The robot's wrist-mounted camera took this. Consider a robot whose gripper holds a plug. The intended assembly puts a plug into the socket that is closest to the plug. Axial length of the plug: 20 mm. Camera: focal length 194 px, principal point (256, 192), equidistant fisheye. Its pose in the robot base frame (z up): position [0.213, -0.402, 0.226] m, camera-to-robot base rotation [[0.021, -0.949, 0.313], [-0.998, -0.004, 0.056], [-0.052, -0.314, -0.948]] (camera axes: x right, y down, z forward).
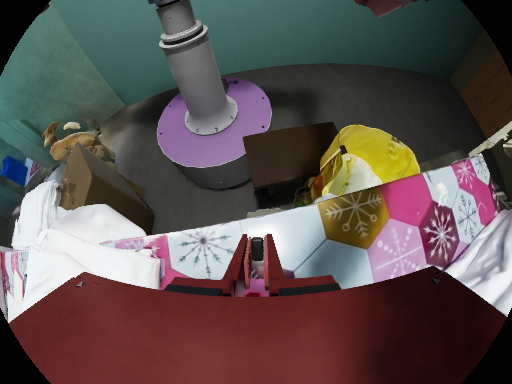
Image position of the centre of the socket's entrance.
(253, 295)
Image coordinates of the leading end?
(258, 260)
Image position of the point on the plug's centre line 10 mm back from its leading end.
(257, 249)
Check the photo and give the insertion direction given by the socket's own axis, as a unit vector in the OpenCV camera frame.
[0.04, 0.99, 0.10]
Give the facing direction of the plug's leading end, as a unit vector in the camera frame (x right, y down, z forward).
[0.04, 0.99, 0.11]
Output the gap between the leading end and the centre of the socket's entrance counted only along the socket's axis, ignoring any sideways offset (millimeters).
37.5 mm
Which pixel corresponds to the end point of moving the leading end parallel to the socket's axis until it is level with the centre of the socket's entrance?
(259, 297)
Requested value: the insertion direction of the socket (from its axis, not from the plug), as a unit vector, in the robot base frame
[-0.91, -0.04, -0.41]
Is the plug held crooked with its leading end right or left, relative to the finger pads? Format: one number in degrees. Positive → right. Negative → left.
0
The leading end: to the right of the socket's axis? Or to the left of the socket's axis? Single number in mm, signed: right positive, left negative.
4.9
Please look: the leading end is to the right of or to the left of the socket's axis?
Right
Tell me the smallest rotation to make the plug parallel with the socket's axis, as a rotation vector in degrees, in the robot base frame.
[0, 1, 0]
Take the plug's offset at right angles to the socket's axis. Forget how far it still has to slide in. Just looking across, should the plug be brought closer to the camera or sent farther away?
farther away
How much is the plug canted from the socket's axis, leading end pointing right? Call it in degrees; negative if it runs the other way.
0
